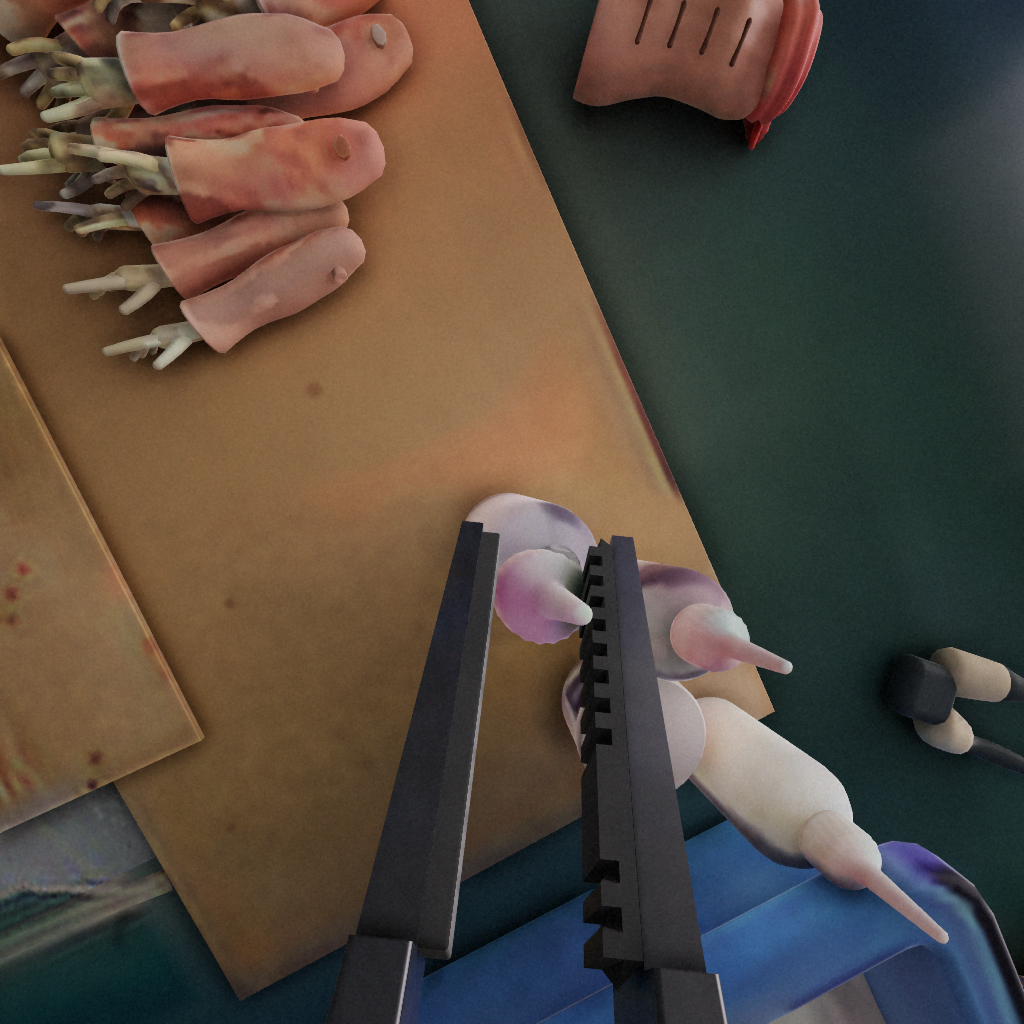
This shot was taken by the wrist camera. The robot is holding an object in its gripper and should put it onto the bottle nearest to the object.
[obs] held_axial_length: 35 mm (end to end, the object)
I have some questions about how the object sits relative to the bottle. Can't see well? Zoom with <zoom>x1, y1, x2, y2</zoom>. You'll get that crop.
<zoom>430, 530, 640, 740</zoom>
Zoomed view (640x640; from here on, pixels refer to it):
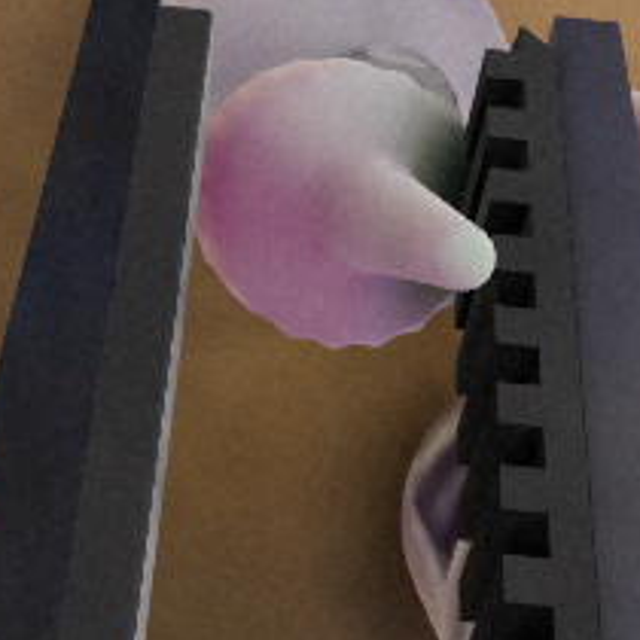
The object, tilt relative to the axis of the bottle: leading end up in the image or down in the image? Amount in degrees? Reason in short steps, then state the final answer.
Leading end at (316, 189)
30 mm back along its center line: (427, 241)
If it were straight, that would be at (411, 331)
The difference has a component of 87.4 px up in the image
At about 22.04 px/mm, that's 87.4 / 22.04 = 4.0 mm
Its tail end leans asin(4.0 / 30) = 8° that way, so its leading end points down in the image
Answer: Down, 8 degrees
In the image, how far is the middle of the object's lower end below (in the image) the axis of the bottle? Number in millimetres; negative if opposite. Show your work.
Leading end at (316, 189), bottle at (388, 135)
Gap along the axis ≈ 28.4 mm
Pushed straight on, it lands at (266, 115)
Its miss has a component of 22.3 px up in the image
Scale that way ≈ 12.24 px/mm
Offset = 22.3 / 12.24 = 1.8 mm
Answer: -1.8
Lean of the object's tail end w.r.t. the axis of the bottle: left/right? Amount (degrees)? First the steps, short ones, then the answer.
Leading end at (316, 189)
30 mm back along its center line: (427, 241)
If it were straight, that would be at (411, 331)
The difference has a component of 17.1 px right
At about 22.02 px/mm, that's 17.1 / 22.02 = 0.8 mm
Its tail end leans asin(0.8 / 30) = 2° that way, so its leading end points left
Answer: Right, 2 degrees
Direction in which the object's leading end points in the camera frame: [-0.13, 0.07, 0.99]
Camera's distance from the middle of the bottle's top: 13.3 cm
